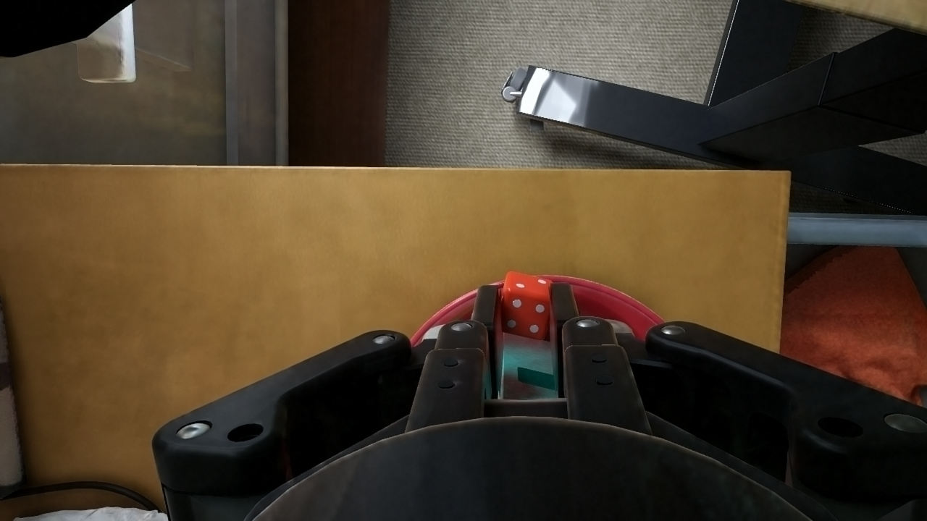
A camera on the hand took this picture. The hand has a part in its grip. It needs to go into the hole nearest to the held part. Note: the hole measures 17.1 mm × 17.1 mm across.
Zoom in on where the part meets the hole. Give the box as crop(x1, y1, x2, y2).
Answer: crop(350, 230, 590, 470)
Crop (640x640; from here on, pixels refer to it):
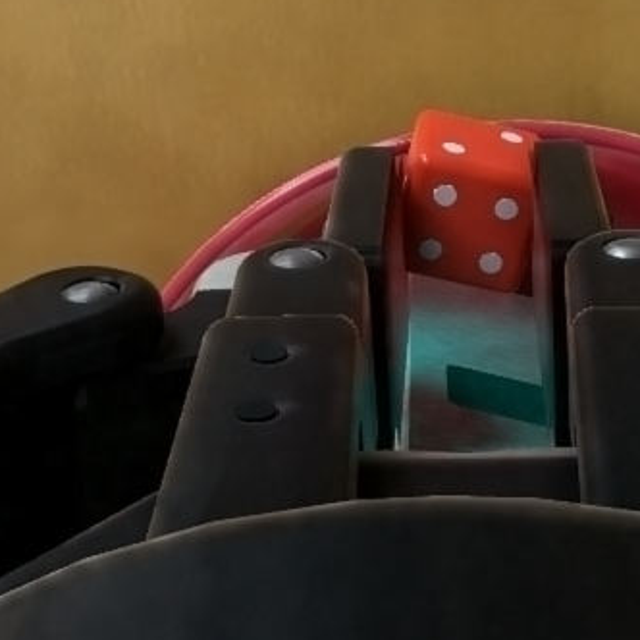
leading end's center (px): (451, 256)
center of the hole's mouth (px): (515, 398)
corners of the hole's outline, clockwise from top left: (445, 362), (577, 394), (592, 438), (447, 403)
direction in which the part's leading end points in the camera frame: [-0.20, 0.91, 0.37]
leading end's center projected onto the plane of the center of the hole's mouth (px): (421, 381)
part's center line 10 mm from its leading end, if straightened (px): (471, 175)
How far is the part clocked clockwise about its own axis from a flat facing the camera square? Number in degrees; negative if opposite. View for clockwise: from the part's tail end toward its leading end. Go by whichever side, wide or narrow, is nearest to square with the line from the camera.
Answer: -7
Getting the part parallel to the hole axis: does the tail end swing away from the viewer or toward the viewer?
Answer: away
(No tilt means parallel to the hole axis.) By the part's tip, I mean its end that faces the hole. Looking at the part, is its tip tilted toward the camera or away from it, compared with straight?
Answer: away
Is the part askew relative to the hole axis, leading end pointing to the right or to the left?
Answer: left
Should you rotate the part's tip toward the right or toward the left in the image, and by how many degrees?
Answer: Toward the right, 2°
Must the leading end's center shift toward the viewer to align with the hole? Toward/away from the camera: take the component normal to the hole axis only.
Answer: no
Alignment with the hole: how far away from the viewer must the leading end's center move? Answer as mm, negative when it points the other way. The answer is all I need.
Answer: 3.3
